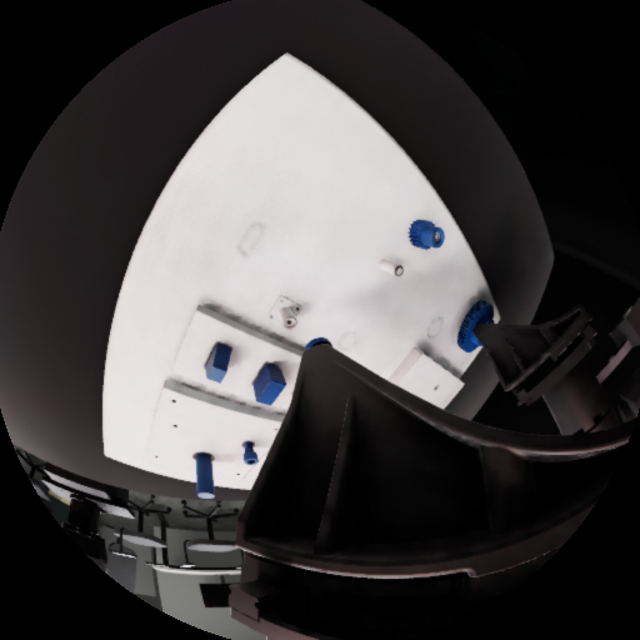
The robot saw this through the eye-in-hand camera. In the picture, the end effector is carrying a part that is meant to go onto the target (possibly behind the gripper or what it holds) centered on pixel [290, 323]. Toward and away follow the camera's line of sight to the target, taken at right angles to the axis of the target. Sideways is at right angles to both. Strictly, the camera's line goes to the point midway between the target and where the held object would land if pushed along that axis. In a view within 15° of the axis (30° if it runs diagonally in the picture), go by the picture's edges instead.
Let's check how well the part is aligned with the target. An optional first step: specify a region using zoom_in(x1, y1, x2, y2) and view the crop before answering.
zoom_in(220, 280, 350, 410)
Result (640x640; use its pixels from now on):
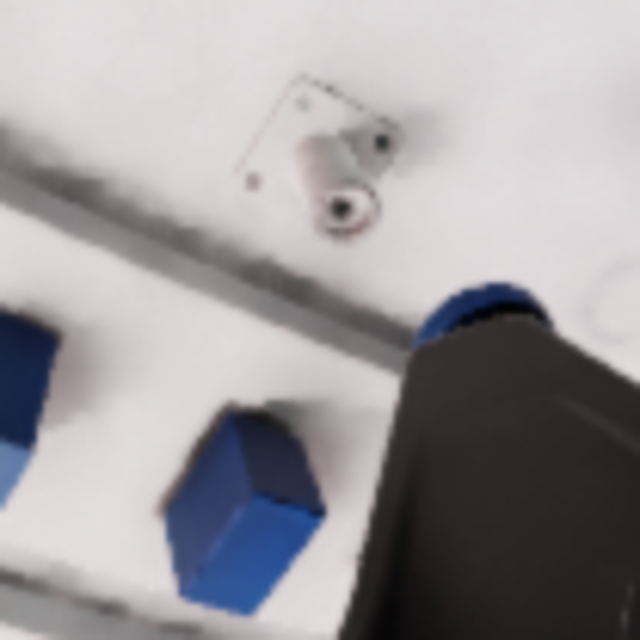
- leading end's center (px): (478, 340)
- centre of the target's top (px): (347, 215)
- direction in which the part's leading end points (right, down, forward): [-0.36, -0.49, 0.79]
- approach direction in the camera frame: [-0.35, -0.44, 0.83]
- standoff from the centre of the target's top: 28.5 mm
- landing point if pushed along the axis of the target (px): (397, 209)
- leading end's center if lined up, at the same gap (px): (419, 349)

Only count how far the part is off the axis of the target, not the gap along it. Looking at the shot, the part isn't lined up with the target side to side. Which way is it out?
Right

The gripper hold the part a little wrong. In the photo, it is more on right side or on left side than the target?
Right side

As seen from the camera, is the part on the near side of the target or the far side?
far
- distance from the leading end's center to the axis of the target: 6.1 mm
